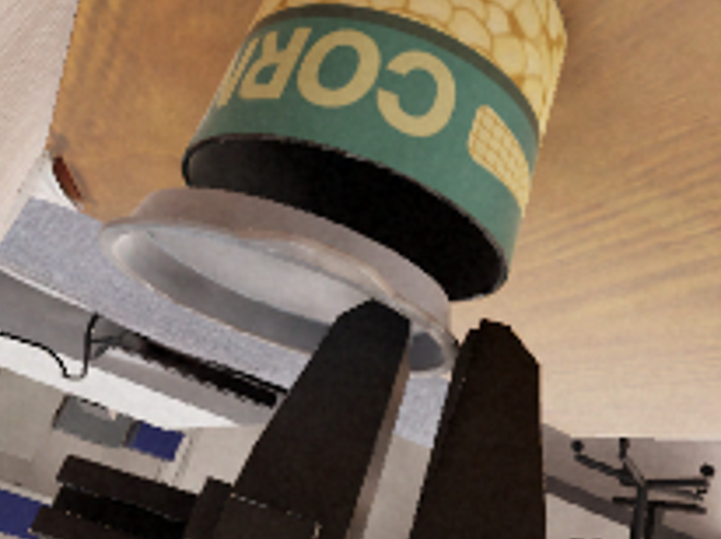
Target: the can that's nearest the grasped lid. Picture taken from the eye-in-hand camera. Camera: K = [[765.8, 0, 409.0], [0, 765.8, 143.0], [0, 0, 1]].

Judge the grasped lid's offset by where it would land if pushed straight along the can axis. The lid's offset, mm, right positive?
-6 mm

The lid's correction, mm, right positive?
6 mm

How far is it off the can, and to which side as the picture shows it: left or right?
6 mm to the left
